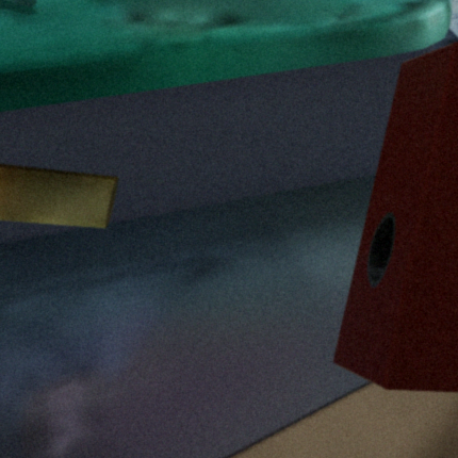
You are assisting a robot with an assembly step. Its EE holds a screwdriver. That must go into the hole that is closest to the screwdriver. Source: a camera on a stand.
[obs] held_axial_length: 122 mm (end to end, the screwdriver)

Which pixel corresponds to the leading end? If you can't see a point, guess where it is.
(114, 202)

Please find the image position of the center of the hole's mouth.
(380, 249)

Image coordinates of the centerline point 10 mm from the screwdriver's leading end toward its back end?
(15, 192)

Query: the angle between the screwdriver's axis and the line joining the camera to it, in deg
88°

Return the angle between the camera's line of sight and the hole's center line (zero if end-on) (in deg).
65°

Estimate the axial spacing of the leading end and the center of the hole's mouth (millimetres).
36.8 mm

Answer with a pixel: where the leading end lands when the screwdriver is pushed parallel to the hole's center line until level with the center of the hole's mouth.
(379, 249)

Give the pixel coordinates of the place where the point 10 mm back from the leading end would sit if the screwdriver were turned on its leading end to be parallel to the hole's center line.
(17, 185)

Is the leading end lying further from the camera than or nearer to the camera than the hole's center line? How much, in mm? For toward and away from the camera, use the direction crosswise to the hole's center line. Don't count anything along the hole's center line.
Further, 0.5 mm

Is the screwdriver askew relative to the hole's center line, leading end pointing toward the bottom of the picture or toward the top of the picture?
Up

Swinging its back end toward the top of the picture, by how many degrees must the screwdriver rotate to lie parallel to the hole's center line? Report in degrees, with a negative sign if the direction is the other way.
+5

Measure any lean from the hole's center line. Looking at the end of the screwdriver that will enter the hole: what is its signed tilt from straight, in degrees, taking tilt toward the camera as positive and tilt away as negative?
3°
